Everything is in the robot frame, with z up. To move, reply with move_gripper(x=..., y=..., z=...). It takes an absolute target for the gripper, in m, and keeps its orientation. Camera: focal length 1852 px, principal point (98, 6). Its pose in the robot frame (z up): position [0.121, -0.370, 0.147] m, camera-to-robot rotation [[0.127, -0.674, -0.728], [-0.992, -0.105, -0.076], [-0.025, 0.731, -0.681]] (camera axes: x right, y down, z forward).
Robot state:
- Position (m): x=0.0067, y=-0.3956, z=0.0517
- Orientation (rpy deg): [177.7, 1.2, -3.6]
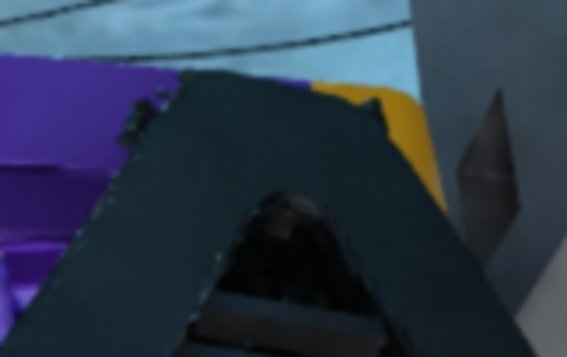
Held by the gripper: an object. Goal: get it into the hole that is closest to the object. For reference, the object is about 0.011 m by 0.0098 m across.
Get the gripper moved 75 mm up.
move_gripper(x=0.0067, y=-0.3956, z=0.1267)

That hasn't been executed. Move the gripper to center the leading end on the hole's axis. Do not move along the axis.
move_gripper(x=0.0091, y=-0.3957, z=0.0536)
